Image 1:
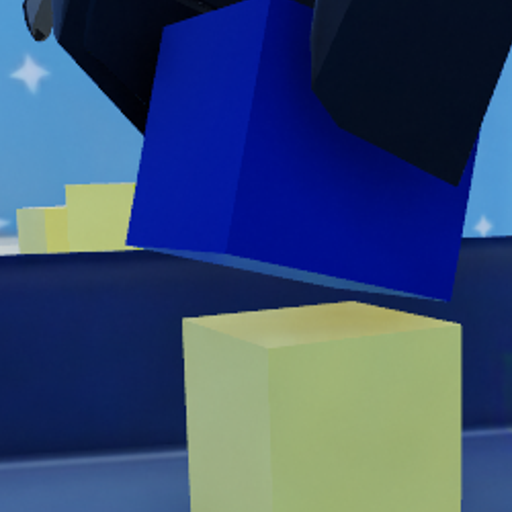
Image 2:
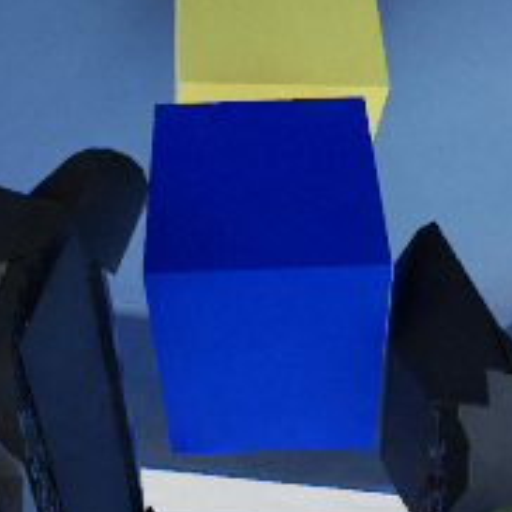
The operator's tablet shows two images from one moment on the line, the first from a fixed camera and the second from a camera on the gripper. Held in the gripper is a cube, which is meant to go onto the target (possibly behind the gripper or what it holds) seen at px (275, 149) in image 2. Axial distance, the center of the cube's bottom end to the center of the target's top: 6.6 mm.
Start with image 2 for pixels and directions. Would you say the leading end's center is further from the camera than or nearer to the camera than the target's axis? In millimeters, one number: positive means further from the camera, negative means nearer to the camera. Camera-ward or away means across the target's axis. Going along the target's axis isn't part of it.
3.0
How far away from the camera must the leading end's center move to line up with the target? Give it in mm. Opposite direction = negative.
-3.0
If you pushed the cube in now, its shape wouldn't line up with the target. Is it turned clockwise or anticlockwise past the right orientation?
It's turned anticlockwise past it.
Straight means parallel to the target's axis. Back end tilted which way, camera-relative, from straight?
Toward the camera.
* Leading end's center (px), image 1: [286, 273]
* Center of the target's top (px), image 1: [315, 320]
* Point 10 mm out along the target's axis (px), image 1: [314, 247]
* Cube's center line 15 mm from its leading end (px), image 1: [306, 163]
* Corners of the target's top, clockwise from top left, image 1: [179, 318], [352, 301], [463, 323], [266, 346]
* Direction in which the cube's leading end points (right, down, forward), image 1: [-0.17, 0.98, -0.01]
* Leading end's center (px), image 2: [263, 200]
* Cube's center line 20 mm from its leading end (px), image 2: [267, 306]
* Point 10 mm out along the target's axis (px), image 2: [279, 208]
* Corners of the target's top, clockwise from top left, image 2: [179, 82], [391, 87], [354, 204], [176, 202]
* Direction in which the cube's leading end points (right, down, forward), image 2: [-0.03, -0.72, 0.69]
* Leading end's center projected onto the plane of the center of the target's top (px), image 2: [261, 162]
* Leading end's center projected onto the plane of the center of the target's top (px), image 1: [288, 321]
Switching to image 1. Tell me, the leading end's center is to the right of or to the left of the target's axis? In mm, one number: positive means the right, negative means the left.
-3.7
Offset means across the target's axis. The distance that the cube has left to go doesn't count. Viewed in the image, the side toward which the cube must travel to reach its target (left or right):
Right
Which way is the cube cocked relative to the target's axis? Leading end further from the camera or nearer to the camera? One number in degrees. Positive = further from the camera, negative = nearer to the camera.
-9
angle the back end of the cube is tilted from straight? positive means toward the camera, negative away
-9°
